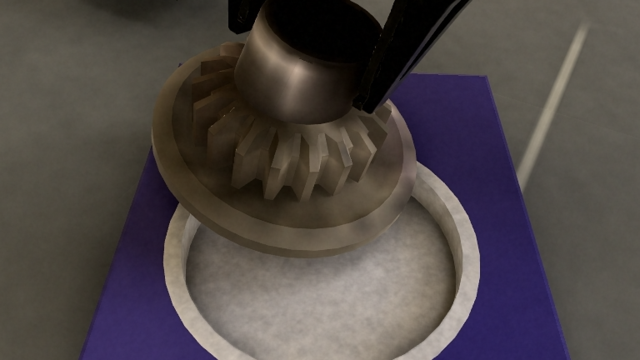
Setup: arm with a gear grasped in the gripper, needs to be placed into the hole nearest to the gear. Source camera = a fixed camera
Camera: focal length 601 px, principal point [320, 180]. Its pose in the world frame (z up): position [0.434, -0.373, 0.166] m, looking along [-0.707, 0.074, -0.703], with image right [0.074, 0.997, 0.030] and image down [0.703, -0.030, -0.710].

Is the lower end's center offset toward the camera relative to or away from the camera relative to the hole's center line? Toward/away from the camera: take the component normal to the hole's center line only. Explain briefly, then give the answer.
Lower end at [286, 144], hole at [322, 238]
Gap along the axis ≈ 13.2 mm
Pushed straight in, it lands at [286, 175]
Its miss has a component of 61.5 px away from the camera
Scale that way ≈ 2.44 px/mm
Offset = 61.5 / 2.44 = 25.2 mm
Answer: Away
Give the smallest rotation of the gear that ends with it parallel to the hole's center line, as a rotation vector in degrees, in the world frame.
[13, -6, 0]
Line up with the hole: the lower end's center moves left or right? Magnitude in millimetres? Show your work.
Lower end at [286, 144], hole at [322, 238]
Gap along the axis ≈ 13.2 mm
Pushed straight in, it lands at [286, 175]
Its miss has a component of 36.6 px left
Scale that way ≈ 3.32 px/mm
Offset = 36.6 / 3.32 = 11.0 mm
Answer: Right, 11.0 mm
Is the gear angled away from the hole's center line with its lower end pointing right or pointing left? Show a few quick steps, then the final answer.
Lower end at [286, 144]
30 mm back along its center line: [311, 68]
If it were straight, that would be at [285, 59]
The difference has a component of 25.9 px right
At about 3.79 px/mm, that's 25.9 / 3.79 = 6.8 mm
Its upper end leans asin(6.8 / 30) = 13° that way, so its lower end points left
Answer: Left
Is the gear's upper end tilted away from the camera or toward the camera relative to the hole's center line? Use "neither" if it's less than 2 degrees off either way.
Toward
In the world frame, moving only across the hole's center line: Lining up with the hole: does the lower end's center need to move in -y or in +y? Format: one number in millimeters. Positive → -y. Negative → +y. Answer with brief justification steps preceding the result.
Move right ≈ 11.0 mm, along [0.07, 1.00, 0.00]
Move away from the camera ≈ -25.2 mm, along [-1.00, 0.07, 0.00]
y: 11.0 × 1.0 + -25.2 × 0.07 = 9.2 mm
Answer: -9.2
